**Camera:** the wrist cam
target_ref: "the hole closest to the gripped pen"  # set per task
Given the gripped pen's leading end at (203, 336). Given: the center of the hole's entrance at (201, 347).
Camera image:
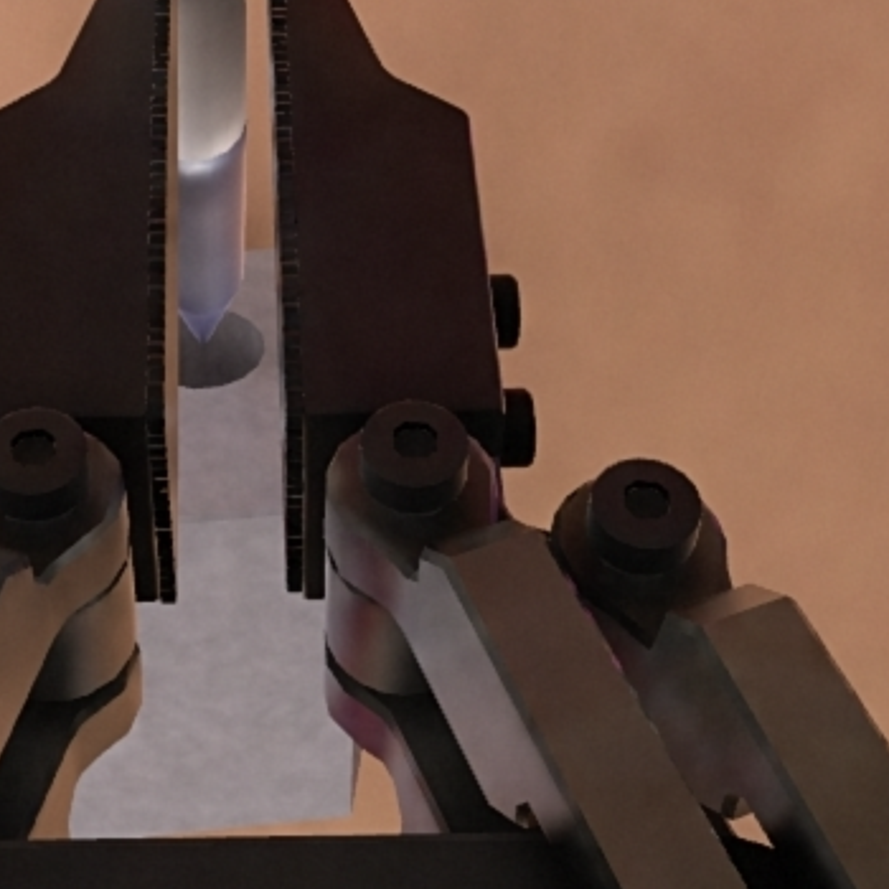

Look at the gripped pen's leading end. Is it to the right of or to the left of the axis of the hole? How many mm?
0 mm
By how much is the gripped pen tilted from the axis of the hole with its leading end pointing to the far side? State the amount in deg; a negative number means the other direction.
26
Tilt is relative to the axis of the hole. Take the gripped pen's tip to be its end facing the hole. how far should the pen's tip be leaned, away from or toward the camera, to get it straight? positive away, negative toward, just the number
-26°
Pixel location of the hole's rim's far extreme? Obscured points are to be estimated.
(199, 307)
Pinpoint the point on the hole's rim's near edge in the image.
(202, 389)
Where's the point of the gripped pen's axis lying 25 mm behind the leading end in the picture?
(198, 230)
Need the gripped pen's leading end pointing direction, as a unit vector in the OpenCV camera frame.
[0.00, 0.49, 0.87]
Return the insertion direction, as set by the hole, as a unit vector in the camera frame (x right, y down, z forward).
[0.01, 0.82, 0.57]
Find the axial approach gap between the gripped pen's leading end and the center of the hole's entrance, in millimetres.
2
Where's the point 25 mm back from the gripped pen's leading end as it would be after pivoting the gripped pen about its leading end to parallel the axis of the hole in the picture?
(197, 150)
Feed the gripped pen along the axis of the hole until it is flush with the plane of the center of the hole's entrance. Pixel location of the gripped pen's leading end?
(203, 347)
